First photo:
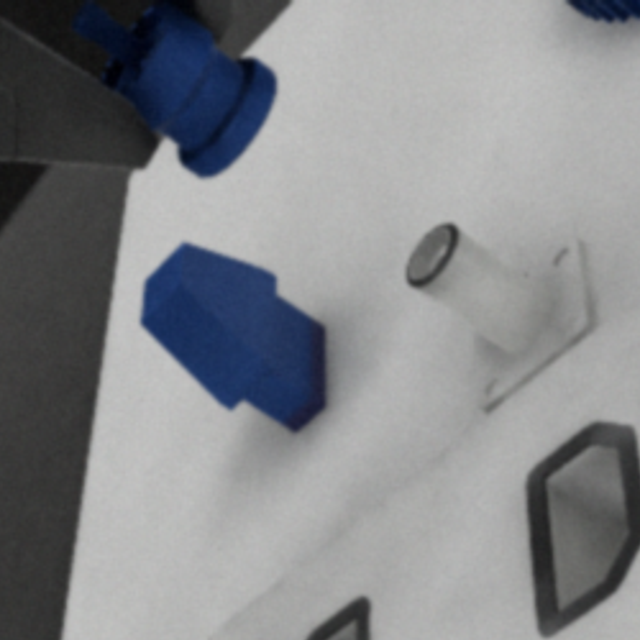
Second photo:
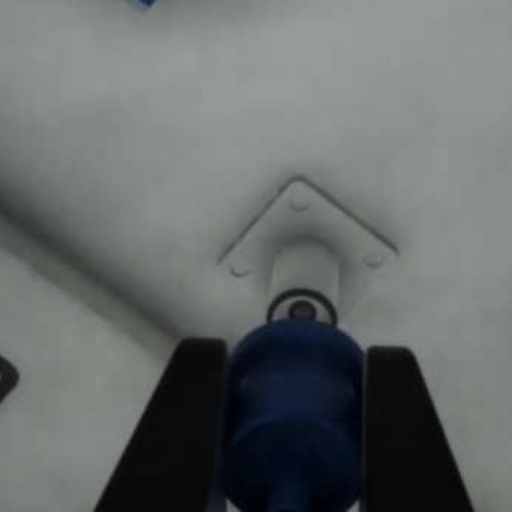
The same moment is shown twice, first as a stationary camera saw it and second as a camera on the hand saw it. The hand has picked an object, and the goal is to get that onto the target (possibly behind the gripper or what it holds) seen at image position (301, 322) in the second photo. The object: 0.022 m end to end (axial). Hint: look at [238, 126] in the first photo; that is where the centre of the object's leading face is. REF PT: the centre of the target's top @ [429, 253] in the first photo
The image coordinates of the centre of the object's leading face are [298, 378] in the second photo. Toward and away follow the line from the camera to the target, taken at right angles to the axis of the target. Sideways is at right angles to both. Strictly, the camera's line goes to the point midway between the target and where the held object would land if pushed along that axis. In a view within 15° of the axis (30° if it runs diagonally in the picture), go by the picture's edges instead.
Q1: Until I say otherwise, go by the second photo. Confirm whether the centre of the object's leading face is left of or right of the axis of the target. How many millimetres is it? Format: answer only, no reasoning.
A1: right, 0.2 mm
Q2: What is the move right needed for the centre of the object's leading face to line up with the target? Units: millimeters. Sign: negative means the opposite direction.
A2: -0.2
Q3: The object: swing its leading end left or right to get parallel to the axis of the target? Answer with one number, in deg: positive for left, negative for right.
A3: 0
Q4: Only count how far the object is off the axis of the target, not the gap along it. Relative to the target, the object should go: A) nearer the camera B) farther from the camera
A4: B
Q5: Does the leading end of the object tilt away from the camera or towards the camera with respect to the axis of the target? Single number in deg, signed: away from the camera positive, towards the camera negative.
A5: -1
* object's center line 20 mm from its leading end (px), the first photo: [96, 24]
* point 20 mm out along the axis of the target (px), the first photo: [295, 159]
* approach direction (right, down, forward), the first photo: [0.80, 0.47, 0.39]
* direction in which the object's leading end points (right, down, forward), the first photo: [0.79, 0.47, 0.40]
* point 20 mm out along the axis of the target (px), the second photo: [293, 415]
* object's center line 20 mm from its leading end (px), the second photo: [289, 507]
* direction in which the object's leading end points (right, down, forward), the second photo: [0.06, -0.41, 0.91]
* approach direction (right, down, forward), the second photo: [0.06, -0.40, 0.92]
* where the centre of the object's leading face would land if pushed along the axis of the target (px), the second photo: [308, 265]
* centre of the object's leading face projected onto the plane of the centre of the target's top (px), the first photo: [403, 241]
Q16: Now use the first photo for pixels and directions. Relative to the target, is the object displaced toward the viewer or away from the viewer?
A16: Away from the viewer
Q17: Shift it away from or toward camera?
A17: Toward
